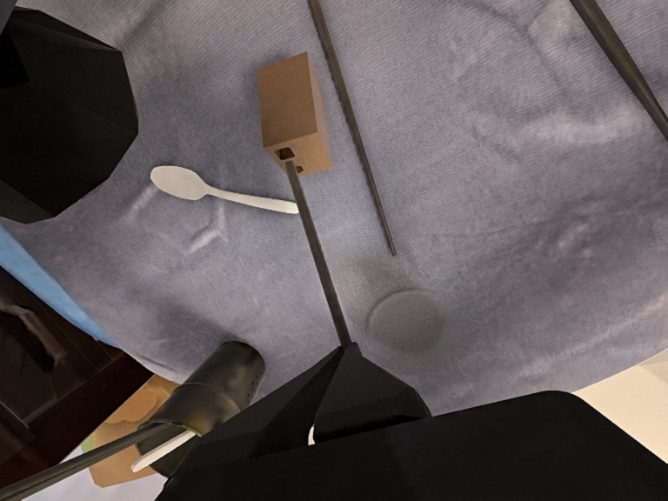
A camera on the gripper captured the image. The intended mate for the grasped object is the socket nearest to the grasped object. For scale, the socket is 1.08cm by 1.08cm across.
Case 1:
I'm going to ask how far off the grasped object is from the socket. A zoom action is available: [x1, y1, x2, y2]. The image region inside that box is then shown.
[230, 130, 330, 230]
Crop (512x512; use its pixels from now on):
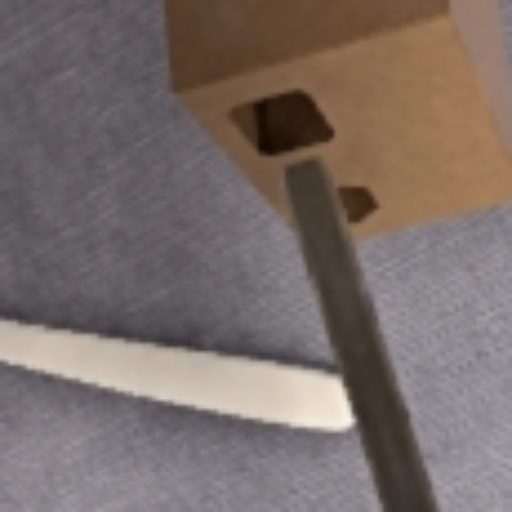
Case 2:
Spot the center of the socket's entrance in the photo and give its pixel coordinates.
(283, 124)
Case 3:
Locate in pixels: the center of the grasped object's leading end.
(303, 168)
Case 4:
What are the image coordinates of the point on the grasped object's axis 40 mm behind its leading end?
(398, 468)
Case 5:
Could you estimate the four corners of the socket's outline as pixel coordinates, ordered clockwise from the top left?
(222, 109), (304, 86), (339, 138), (262, 158)
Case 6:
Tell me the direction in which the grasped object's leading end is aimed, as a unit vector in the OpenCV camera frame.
[-0.31, -0.93, 0.17]
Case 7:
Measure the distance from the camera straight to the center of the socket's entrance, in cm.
15.1 cm
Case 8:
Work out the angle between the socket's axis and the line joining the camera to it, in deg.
54°
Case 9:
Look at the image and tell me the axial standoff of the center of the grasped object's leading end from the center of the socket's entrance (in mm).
9.0 mm
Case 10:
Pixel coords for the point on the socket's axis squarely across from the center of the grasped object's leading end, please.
(289, 189)
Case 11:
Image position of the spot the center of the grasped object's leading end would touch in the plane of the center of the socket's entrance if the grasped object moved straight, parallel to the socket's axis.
(296, 102)
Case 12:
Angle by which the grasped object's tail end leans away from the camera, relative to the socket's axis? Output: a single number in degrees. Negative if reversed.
-2
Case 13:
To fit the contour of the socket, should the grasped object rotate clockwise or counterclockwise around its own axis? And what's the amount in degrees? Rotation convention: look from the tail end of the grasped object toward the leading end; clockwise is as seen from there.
Can't tell exactly from this view: somewhere between 20° clockwise and 14° counterclockwise. I'd look again from closer, or from another side.
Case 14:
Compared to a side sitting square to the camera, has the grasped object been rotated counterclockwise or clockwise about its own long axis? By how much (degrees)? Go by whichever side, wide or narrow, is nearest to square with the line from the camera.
Hard to tell from this view: probably between 13° clockwise and 21° counterclockwise. A closer look or another angle would help.
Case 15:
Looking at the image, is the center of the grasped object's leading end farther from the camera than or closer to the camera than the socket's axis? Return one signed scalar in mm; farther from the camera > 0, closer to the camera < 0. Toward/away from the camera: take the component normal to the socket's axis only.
-4.1
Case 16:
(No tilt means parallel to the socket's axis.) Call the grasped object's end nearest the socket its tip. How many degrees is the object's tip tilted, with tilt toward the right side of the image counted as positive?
-10°
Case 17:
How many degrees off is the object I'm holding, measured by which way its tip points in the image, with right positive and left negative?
-10°
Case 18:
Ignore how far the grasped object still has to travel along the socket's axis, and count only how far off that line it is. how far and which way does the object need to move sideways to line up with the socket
1.9 mm left
